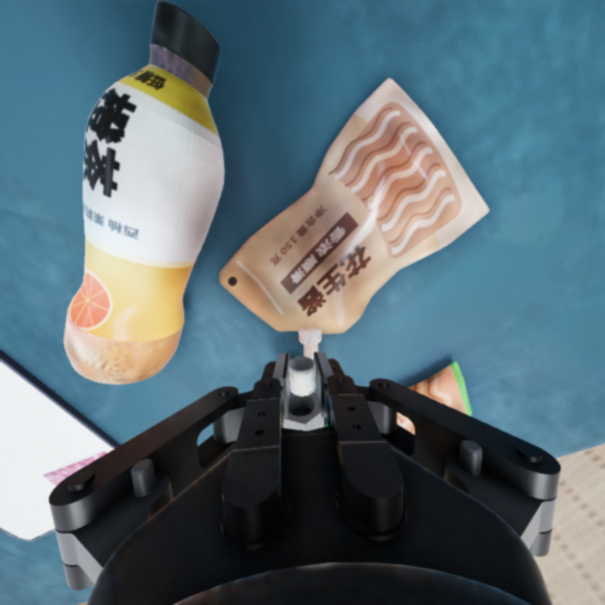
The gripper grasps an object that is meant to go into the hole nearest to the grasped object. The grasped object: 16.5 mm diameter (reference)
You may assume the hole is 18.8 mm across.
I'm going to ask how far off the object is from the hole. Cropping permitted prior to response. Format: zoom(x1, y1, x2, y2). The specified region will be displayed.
zoom(260, 360, 360, 460)
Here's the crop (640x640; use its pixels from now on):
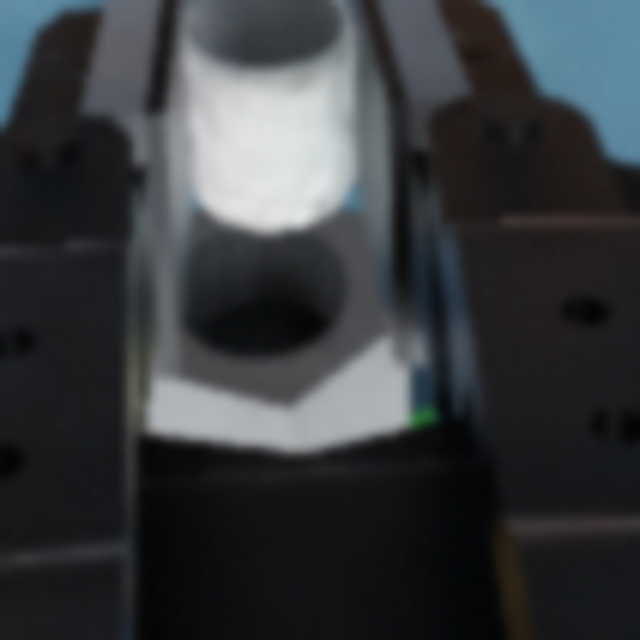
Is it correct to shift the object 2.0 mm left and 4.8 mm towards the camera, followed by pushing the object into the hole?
Not yet. That move goes the wrong way. Move the object 2.0 mm left and 4.8 mm away from the camera. Then slide it straight in.
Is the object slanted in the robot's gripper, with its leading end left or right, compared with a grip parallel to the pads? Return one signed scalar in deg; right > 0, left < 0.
0
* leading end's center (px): [273, 178]
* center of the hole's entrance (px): [260, 286]
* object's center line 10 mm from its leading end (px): [270, 98]
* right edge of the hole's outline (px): [348, 280]
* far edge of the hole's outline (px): [256, 222]
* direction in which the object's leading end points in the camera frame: [0.03, 0.92, 0.40]
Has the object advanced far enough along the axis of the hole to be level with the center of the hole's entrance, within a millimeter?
no
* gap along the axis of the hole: 18.7 mm
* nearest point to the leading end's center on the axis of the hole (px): [251, 146]
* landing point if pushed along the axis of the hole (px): [281, 320]
